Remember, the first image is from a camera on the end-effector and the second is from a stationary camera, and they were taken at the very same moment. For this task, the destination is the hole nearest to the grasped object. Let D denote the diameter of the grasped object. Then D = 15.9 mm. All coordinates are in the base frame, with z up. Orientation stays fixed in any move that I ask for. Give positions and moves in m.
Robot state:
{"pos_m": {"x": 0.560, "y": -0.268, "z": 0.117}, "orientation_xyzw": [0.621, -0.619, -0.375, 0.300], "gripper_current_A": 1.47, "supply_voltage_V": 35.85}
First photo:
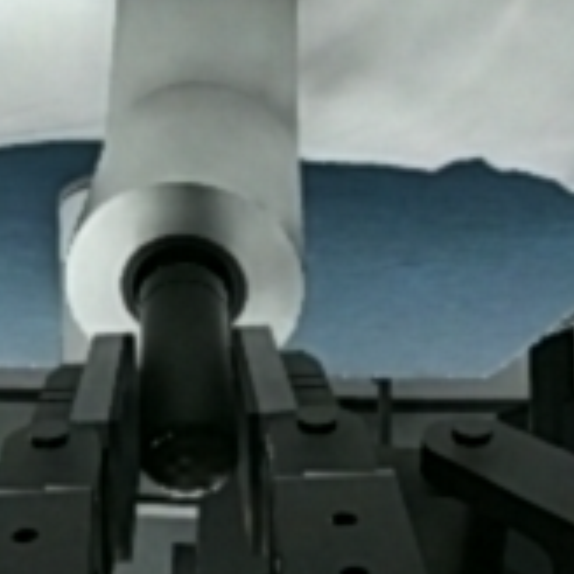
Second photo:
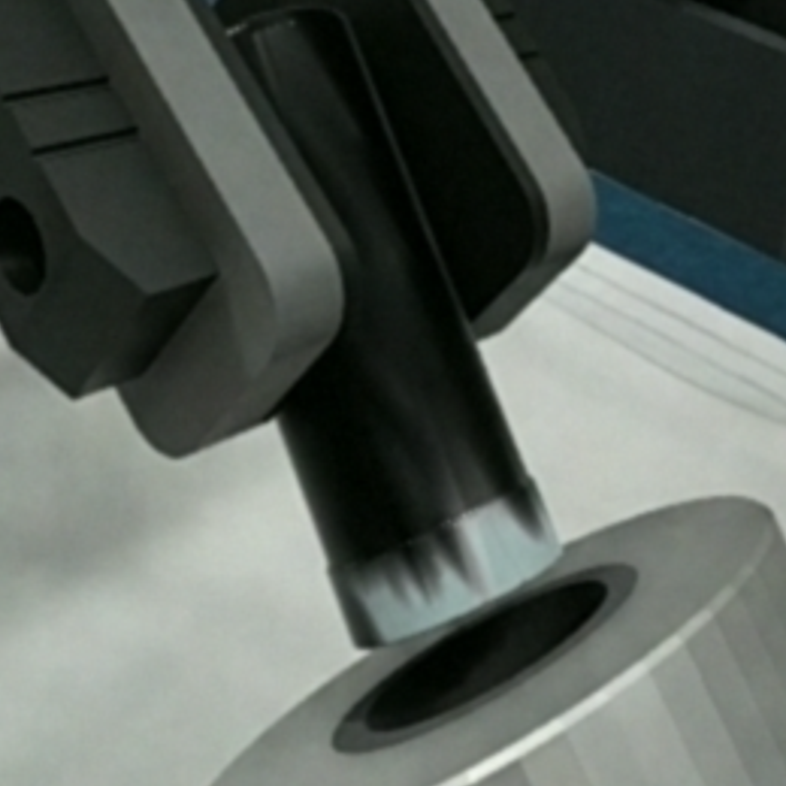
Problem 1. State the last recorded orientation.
[0.621, -0.619, -0.375, 0.300]
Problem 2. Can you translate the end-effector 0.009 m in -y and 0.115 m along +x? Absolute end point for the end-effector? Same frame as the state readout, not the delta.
{"x": 0.675, "y": -0.277, "z": 0.117}
